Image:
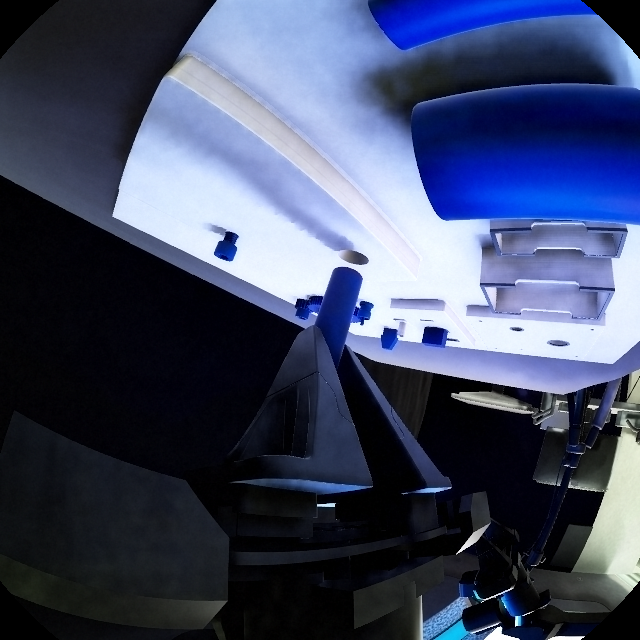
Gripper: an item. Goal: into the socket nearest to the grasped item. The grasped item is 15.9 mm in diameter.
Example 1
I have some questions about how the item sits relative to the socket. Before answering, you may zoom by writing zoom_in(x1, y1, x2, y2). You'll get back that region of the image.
zoom_in(260, 190, 430, 360)
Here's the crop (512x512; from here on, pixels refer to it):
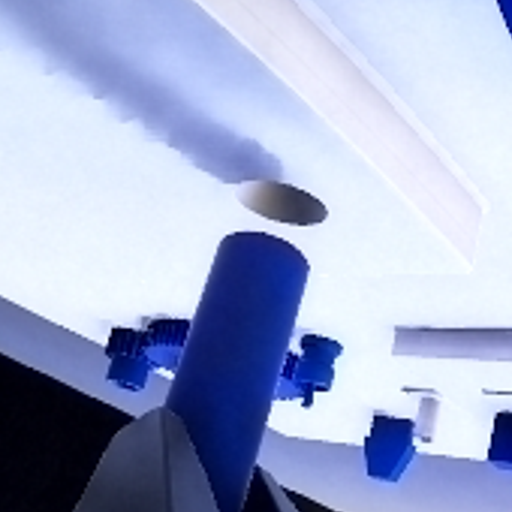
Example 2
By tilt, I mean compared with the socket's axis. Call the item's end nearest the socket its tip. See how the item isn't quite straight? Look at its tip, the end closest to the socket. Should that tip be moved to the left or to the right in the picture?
Left
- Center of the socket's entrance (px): (280, 204)
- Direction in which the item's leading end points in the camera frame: [0.29, -0.89, 0.36]
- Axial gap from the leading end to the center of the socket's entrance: 12.6 mm
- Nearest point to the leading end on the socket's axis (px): (263, 268)
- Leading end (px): (264, 257)
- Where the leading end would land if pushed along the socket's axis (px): (281, 190)
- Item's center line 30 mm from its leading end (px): (213, 420)
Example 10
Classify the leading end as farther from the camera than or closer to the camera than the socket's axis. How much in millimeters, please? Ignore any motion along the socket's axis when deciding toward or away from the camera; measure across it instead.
Closer, 5.6 mm
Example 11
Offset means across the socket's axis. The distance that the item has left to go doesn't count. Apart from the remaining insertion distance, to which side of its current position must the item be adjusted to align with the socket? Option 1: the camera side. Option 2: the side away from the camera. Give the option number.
2
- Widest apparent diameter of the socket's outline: 95 px
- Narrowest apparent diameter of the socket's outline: 39 px
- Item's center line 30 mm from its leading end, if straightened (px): (217, 430)
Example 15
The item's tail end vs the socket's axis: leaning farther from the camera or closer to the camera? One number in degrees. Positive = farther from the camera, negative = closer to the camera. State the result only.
-11
